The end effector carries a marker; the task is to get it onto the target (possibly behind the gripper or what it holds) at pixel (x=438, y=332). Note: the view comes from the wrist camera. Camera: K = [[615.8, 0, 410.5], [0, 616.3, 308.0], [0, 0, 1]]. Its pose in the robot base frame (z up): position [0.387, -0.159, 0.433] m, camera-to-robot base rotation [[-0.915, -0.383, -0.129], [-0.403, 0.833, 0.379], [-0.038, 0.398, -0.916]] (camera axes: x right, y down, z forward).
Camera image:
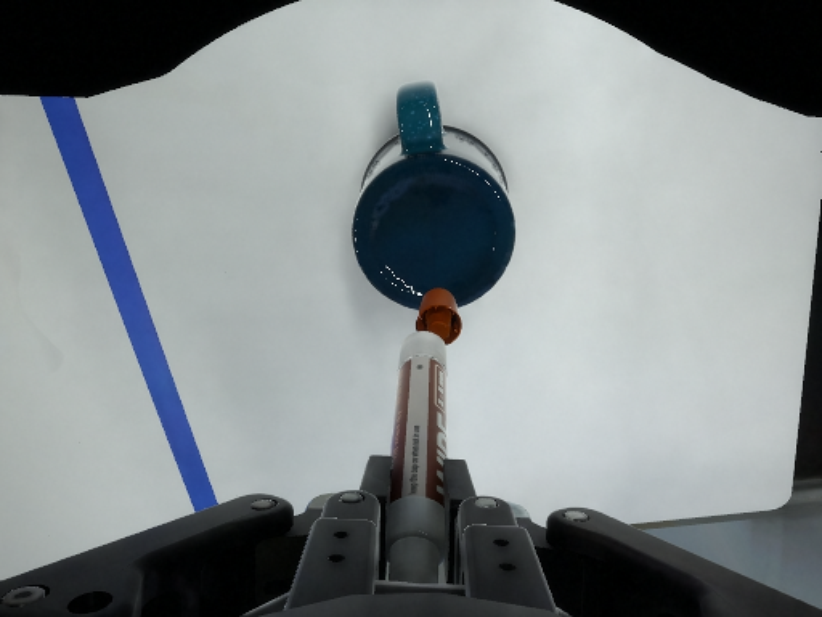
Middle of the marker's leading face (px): [423, 350]
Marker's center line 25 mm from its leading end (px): [421, 390]
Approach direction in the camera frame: [0.04, -0.40, 0.92]
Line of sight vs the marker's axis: 34°
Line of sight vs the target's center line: 26°
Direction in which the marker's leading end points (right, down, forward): [0.04, -0.49, 0.87]
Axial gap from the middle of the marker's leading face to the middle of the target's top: 10.3 mm
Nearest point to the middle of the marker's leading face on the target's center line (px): [438, 343]
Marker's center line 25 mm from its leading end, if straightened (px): [421, 384]
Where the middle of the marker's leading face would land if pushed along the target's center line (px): [423, 338]
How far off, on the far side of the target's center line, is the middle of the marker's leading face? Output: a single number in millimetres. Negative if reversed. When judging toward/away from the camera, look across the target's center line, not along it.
+3.0
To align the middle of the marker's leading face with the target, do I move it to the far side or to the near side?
Near side
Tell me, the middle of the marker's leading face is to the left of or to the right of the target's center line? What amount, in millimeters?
Left, 5.8 mm
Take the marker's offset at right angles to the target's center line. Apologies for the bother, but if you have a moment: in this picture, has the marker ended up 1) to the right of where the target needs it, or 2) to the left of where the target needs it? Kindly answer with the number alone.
2
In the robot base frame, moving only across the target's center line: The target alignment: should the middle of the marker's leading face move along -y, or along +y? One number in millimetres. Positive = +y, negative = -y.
-5.1
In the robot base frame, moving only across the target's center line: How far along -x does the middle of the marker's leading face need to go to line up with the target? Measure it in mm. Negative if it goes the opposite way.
+4.2
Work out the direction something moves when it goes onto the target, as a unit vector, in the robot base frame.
[0.00, 0.00, -1.00]
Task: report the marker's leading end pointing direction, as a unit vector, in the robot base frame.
[0.04, -0.10, -0.99]
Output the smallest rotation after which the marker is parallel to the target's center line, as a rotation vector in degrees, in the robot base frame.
[6, 2, 0]
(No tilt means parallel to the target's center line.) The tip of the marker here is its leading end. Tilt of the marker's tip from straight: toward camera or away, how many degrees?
Toward, 6°
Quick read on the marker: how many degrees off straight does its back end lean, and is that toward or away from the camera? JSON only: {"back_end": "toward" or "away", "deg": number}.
{"back_end": "away", "deg": 6}
